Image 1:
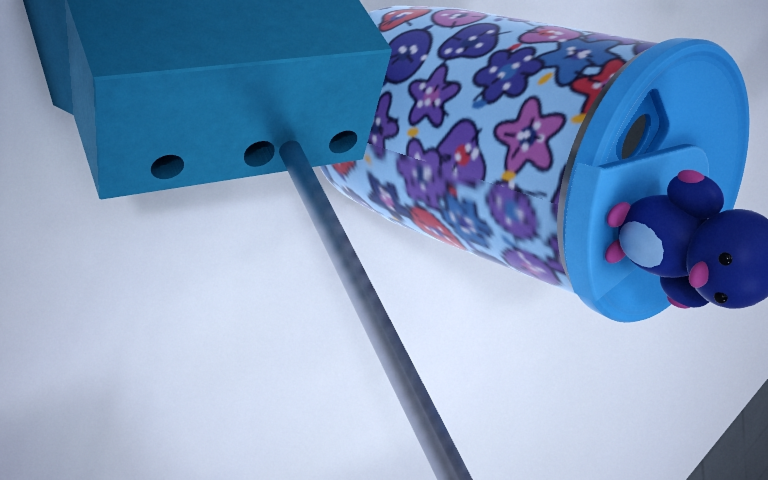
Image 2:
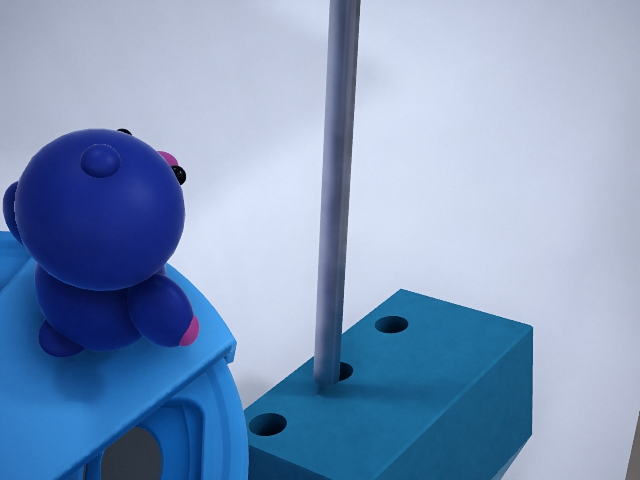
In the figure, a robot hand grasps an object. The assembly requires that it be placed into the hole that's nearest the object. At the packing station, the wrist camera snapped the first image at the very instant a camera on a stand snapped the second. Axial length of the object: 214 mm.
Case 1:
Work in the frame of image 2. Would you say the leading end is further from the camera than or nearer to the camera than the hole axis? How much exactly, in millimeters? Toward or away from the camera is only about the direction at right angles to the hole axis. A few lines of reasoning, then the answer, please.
Image 2: leading end at [326, 378], hole at [333, 371]
Image 1: leading end at [289, 149], hole at [259, 154]
Let g be the gap along the axis, d the offset away from image 2's camera, and s the offset to the right in image 2
s ≈ -1.9 mm
In image 2 it looks -1.5 mm out along the axis: 0.84 g + 0.54 d = -1.5
In image 1 it looks 7.8 mm across the axis (right is positive): -0.96 d - 0.27 s = 7.8
Solving: g = 3.1 mm, d = -7.6 mm
So: 7.6 mm nearer
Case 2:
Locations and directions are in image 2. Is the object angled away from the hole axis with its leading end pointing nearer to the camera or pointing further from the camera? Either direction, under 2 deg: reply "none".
further
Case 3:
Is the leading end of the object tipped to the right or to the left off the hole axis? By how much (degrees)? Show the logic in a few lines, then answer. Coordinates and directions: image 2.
Leading end at [326, 378]
50 mm back along its center line: [344, 181]
If it were straight, that would be at [308, 177]
The difference has a component of 35.9 px to the right
At about 4.83 px/mm, that's 35.9 / 4.83 = 7.4 mm
Its tail end leans asin(7.4 / 50) = 9° that way, so its leading end points to the left
So: 9 deg left
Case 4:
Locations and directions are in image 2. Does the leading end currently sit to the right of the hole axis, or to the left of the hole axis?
left
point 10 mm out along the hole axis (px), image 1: [271, 180]
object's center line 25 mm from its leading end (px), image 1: [320, 207]
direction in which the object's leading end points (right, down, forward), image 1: [-0.38, -0.64, 0.67]
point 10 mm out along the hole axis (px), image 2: [330, 334]
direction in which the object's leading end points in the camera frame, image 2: [-0.07, 0.87, 0.48]
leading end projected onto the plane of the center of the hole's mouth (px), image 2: [327, 389]
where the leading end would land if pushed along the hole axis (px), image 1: [285, 141]
